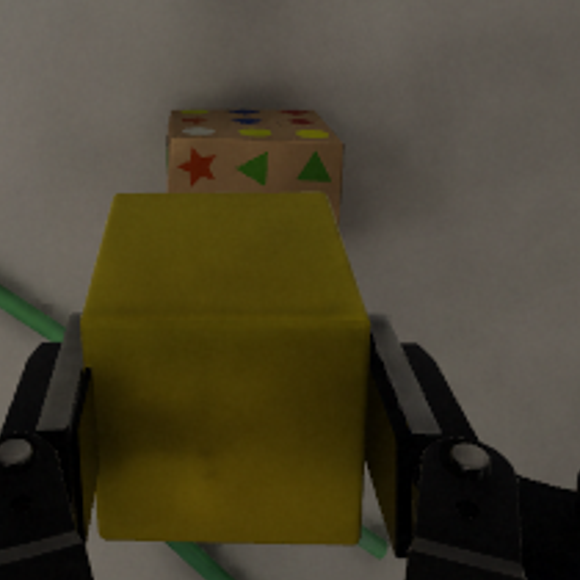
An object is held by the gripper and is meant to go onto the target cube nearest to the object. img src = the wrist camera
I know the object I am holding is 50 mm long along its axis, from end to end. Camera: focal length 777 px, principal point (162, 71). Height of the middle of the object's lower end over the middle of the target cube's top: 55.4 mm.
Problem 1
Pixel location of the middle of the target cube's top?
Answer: (253, 225)
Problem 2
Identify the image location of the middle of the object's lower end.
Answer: (220, 283)
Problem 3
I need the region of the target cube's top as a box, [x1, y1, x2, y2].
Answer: [164, 137, 345, 310]
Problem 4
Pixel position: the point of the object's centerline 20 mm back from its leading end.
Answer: (222, 335)
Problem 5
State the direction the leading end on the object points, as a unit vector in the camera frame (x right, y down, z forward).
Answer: [0.05, -0.30, 0.95]
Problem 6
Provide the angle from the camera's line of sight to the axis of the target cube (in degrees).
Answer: 19
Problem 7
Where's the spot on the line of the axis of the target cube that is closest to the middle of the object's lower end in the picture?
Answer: (271, 300)
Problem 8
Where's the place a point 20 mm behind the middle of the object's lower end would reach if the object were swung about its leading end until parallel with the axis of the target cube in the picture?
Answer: (224, 320)
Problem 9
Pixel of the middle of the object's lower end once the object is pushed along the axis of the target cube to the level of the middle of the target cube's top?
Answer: (214, 211)
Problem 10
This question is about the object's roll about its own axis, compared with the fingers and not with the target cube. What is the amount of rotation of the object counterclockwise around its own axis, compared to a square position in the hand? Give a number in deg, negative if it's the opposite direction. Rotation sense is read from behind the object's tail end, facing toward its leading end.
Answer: 0
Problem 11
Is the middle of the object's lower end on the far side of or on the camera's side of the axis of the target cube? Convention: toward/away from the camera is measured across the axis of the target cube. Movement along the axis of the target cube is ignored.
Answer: camera's side
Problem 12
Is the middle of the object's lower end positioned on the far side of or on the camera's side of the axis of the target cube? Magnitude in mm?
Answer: 6 mm to the camera's side
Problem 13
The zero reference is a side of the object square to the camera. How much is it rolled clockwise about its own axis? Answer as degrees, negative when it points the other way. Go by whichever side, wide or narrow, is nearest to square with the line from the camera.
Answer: 1
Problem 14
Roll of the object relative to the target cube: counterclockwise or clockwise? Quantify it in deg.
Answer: 3° counterclockwise
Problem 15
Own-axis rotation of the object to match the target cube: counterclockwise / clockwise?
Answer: clockwise
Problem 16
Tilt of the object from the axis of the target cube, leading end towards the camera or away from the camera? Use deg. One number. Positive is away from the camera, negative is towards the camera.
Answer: -10
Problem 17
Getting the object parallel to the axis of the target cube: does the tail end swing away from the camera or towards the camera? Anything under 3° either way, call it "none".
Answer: towards
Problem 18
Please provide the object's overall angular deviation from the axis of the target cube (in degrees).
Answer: 10
